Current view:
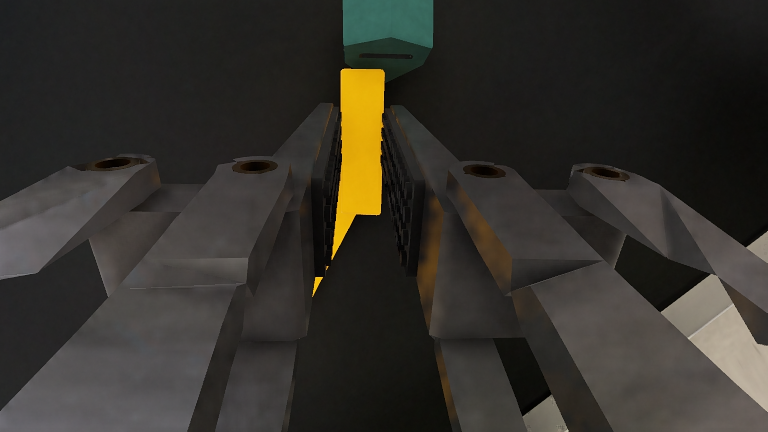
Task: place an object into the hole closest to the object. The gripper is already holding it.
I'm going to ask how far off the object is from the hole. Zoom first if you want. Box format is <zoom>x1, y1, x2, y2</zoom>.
<zoom>240, 10, 490, 260</zoom>
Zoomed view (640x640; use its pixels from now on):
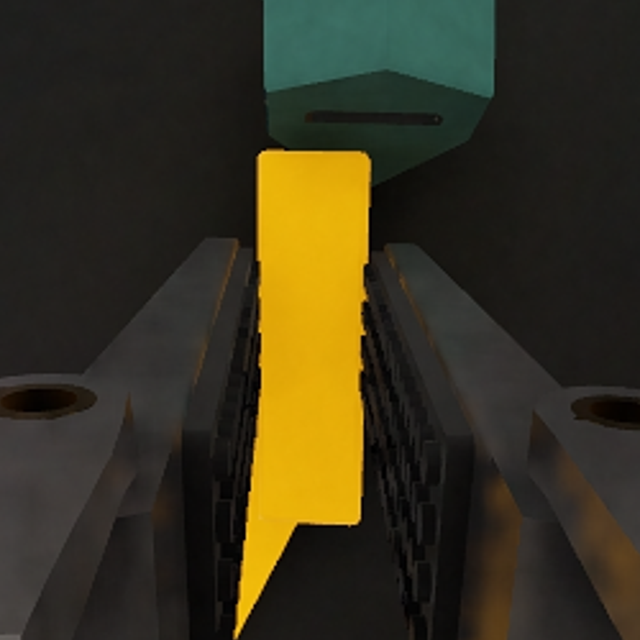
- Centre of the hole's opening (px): (374, 118)
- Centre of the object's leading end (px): (313, 151)
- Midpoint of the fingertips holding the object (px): (311, 327)
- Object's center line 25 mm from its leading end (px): (311, 341)
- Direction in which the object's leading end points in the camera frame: [0.03, -0.97, -0.23]
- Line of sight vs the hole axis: 71 deg
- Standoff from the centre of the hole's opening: 1.9 mm
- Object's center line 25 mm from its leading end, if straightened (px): (314, 340)
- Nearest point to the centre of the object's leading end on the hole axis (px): (374, 133)
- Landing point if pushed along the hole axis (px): (313, 136)

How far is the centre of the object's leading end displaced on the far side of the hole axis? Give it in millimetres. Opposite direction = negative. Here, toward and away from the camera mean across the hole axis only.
+7.3

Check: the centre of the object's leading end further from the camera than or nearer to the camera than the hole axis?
Further

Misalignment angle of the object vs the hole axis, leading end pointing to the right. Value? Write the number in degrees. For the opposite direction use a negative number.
+1

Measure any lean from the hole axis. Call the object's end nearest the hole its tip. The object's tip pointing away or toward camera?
toward

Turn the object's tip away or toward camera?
away

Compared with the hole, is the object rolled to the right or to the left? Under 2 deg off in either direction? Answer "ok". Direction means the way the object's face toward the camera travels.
Left

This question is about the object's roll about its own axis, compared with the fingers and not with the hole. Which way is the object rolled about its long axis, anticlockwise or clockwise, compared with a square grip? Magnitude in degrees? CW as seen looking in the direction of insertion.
9 deg anticlockwise
